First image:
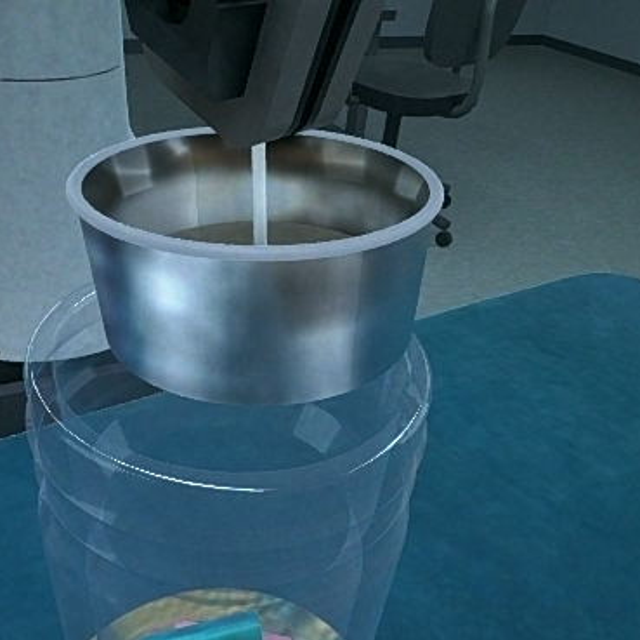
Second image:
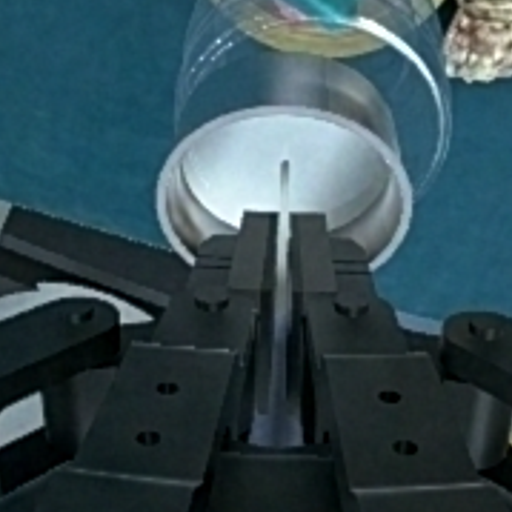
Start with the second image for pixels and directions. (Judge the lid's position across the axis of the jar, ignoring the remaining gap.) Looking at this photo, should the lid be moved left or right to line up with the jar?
It should be moved right.
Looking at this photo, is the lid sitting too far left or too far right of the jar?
It's sitting too far left.
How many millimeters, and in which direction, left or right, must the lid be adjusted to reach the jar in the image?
6 mm, right
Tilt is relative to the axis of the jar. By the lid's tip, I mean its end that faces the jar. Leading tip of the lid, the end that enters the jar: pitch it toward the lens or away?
Away
